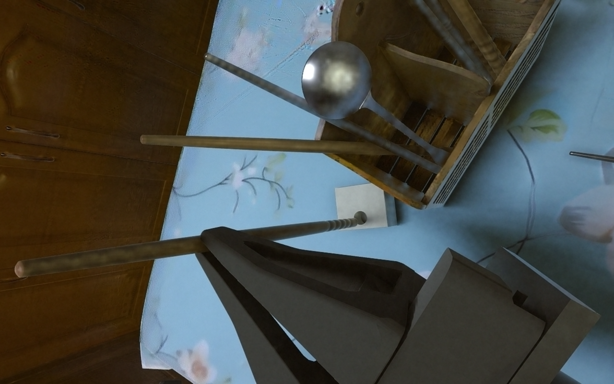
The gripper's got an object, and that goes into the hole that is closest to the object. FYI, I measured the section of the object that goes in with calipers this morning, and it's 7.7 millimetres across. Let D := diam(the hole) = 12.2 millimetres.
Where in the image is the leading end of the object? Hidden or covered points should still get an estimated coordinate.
[353, 222]

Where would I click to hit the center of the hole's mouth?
[360, 217]

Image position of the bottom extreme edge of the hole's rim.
[361, 224]

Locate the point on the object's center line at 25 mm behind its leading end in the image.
[343, 223]

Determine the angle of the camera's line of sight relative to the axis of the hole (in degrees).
18

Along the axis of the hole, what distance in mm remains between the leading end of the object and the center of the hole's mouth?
Can't tell exactly from this far: probably 0 to 22 mm. A closer look would settle it.

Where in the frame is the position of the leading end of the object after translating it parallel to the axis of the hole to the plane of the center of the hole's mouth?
[358, 221]

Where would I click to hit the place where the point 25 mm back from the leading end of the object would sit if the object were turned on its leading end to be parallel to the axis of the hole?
[343, 223]

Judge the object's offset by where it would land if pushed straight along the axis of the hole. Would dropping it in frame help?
No

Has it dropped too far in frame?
Yes

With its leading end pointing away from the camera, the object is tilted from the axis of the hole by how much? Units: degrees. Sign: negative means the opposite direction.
1

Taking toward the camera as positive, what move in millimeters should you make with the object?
2.0 mm

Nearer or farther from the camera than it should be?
farther

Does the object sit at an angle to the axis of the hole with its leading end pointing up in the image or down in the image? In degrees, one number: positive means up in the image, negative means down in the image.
1

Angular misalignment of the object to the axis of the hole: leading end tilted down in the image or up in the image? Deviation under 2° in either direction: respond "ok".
ok

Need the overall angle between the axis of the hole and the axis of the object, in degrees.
1
